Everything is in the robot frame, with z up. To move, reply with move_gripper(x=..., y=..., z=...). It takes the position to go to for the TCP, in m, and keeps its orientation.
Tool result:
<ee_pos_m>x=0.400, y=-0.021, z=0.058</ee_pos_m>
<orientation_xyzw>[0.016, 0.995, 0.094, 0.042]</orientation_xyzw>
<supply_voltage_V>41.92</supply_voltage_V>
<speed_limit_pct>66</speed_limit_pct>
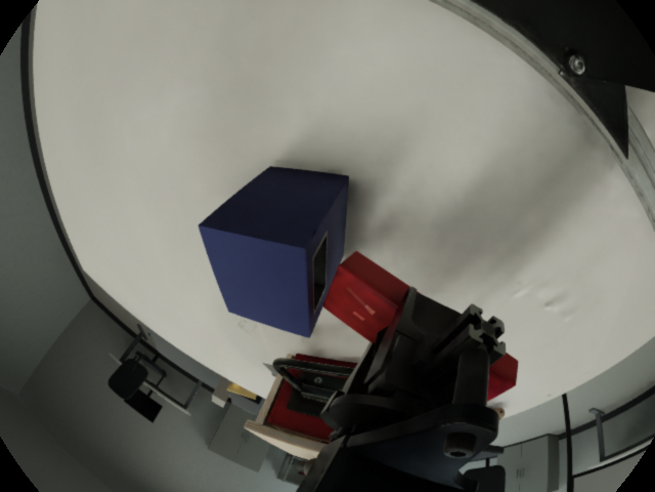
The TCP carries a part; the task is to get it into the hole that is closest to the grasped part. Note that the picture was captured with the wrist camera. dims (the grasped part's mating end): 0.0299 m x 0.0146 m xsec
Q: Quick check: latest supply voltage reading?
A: 41.92 V
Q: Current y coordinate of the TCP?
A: -0.021 m
